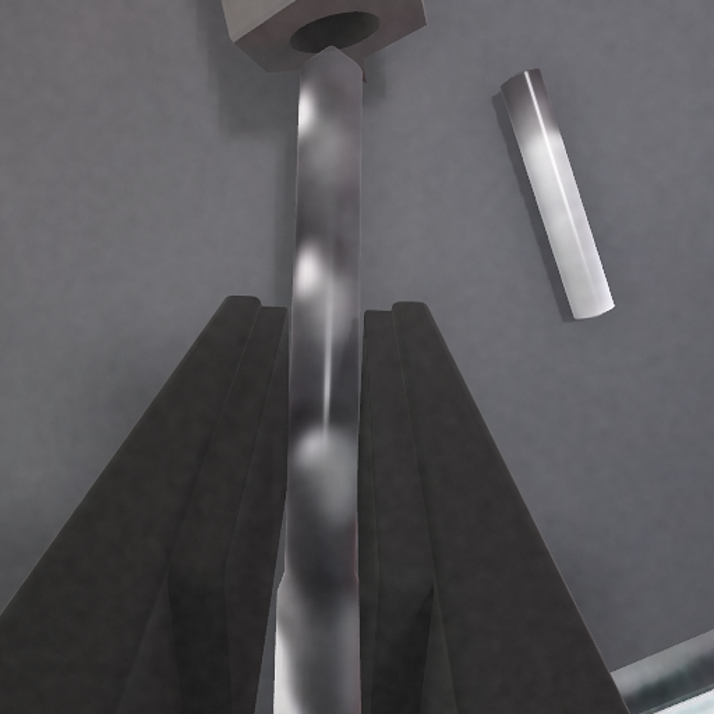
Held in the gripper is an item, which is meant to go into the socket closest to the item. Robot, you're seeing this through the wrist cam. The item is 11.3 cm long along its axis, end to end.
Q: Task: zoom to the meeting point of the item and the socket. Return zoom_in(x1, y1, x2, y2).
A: zoom_in(180, 0, 560, 380)
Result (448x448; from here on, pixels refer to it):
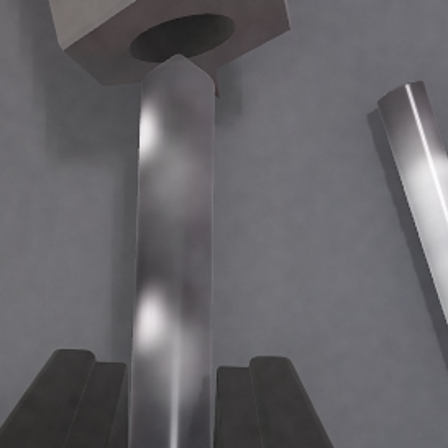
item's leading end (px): [178, 56]
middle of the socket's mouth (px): [182, 39]
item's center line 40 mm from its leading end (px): [170, 420]
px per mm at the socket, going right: 9.5
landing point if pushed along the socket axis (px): [177, 51]
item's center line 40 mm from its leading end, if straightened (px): [254, 412]
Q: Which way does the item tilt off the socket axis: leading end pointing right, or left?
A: right
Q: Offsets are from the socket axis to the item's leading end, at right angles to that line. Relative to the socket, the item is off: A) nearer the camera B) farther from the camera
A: B
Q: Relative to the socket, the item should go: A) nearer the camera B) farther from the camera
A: A
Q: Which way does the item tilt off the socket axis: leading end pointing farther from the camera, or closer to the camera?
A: farther
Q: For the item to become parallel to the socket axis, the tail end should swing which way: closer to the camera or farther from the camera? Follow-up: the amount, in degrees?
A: farther, 14°
